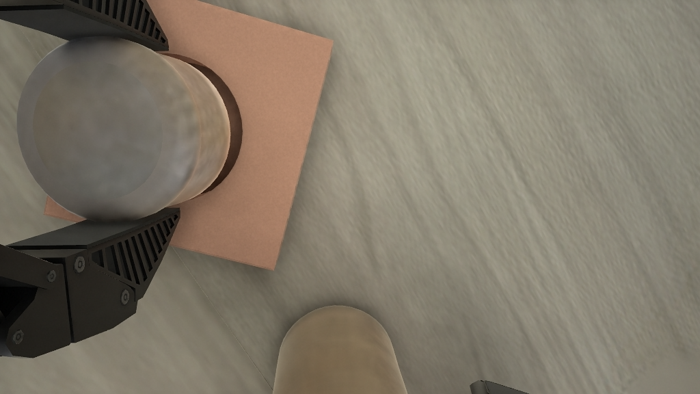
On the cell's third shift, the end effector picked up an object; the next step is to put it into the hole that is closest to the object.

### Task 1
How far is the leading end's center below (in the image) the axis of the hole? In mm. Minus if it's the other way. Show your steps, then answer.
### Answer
Leading end at (160, 131), hole at (167, 129)
Gap along the axis ≈ 7.5 mm
Pushed straight in, it lands at (165, 131)
Its miss has a component of 2.5 px toward the bottom of the picture
Scale that way ≈ 2.23 px/mm
Offset = 2.5 / 2.23 = 1.1 mm
Answer: 1.1
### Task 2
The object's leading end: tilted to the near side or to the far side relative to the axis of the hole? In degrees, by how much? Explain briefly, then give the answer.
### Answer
Leading end at (160, 131)
30 mm back along its center line: (120, 131)
If it were straight, that would be at (132, 131)
The difference has a component of 13.1 px to the far side
At about 2.75 px/mm, that's 13.1 / 2.75 = 4.8 mm
Its back end leans asin(4.8 / 30) = 9° that way, so its leading end points to the near side
Answer: 9° to the near side
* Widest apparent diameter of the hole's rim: 154 px
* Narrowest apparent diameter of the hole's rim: 145 px
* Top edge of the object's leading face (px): (158, 55)
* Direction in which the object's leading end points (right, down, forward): [0.10, -0.14, 0.99]
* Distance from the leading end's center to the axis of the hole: 1.4 mm
